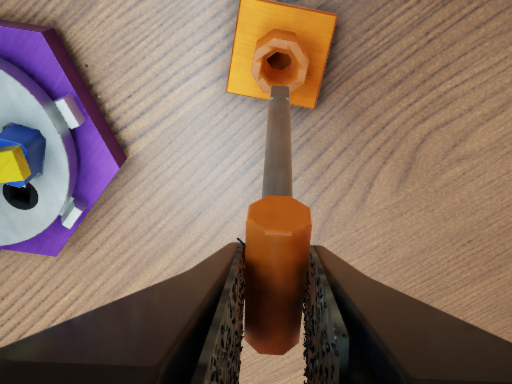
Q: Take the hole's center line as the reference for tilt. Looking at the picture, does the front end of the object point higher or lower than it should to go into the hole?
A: higher

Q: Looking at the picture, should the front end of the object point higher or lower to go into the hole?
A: lower

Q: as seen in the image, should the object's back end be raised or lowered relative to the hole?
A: it should be raised.

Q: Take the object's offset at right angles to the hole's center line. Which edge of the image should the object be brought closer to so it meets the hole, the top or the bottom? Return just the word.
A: top

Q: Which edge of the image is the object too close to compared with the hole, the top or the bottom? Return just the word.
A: bottom

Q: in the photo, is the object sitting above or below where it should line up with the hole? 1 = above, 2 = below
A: 2
